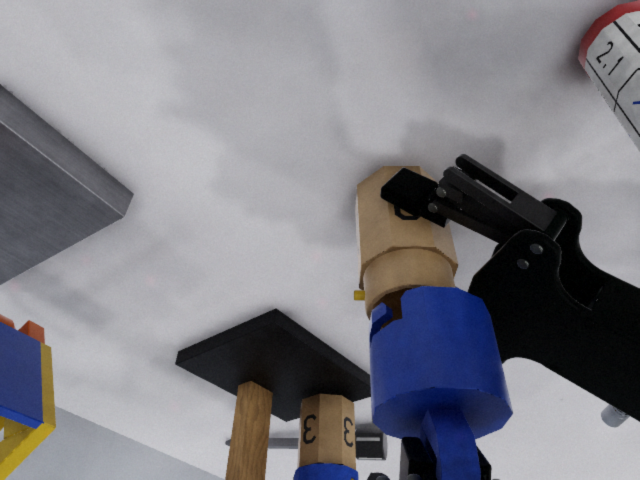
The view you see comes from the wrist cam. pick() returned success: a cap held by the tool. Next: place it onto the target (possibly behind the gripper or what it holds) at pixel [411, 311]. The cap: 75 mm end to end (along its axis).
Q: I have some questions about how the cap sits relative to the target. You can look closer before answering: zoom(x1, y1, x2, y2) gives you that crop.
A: zoom(210, 140, 550, 480)
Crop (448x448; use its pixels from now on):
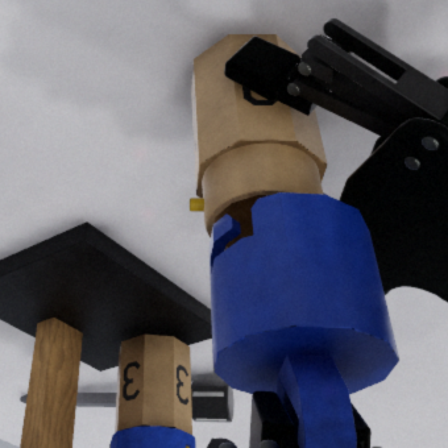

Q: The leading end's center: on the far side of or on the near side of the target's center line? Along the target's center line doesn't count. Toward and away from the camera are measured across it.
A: Far side

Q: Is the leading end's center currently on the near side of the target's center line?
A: No

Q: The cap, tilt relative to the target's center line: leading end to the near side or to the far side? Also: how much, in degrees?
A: 0°

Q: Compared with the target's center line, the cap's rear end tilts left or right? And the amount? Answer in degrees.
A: Left, 1°

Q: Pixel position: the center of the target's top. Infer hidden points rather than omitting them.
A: [265, 226]

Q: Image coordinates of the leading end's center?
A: [287, 238]

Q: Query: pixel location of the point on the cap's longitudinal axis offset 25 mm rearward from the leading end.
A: [296, 312]

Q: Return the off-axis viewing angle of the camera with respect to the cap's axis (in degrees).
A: 57°

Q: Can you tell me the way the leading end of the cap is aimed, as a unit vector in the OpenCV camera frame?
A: [0.04, -0.74, 0.68]

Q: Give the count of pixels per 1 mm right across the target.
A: 3.2

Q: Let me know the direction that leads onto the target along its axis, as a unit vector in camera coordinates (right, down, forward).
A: [0.02, -0.74, 0.67]

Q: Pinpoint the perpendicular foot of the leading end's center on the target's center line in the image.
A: [267, 238]

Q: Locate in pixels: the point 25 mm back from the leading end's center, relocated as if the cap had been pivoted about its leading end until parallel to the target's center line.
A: [298, 312]
